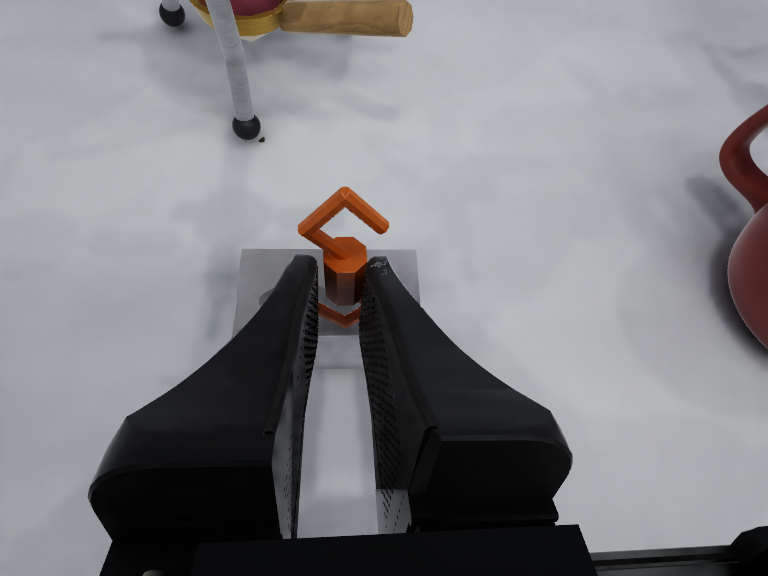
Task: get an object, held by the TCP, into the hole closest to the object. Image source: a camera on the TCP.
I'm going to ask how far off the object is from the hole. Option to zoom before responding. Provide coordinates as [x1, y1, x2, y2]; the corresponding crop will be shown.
[190, 140, 510, 460]
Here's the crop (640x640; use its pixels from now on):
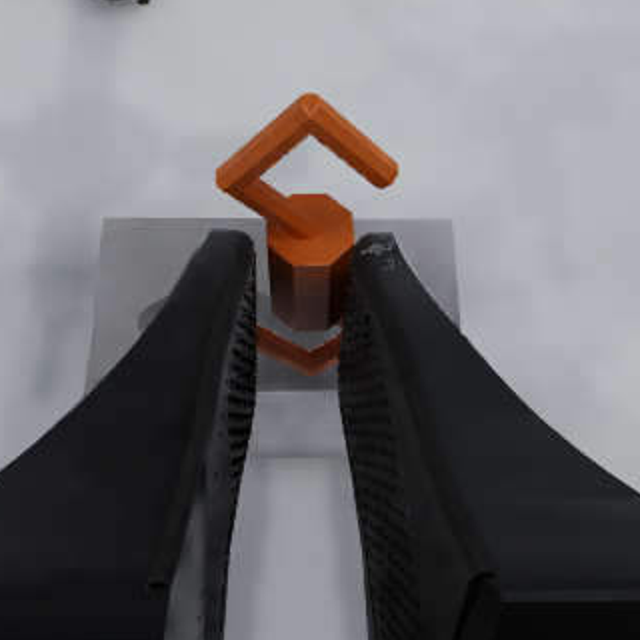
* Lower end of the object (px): (310, 369)
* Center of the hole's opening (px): (217, 321)
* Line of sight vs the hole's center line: 25.6°
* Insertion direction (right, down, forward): [-0.07, 0.45, 0.89]
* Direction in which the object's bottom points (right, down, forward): [-0.07, 0.50, 0.86]
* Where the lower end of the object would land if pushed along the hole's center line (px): (310, 374)
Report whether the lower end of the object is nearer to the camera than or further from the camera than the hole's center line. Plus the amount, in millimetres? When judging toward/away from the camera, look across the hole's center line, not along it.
11.8 mm nearer
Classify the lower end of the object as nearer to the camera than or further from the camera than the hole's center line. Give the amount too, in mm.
11.8 mm nearer
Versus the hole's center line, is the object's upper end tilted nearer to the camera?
No
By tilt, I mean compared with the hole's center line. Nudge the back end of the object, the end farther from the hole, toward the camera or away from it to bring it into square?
Toward the camera
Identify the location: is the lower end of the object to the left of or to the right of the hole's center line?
Right
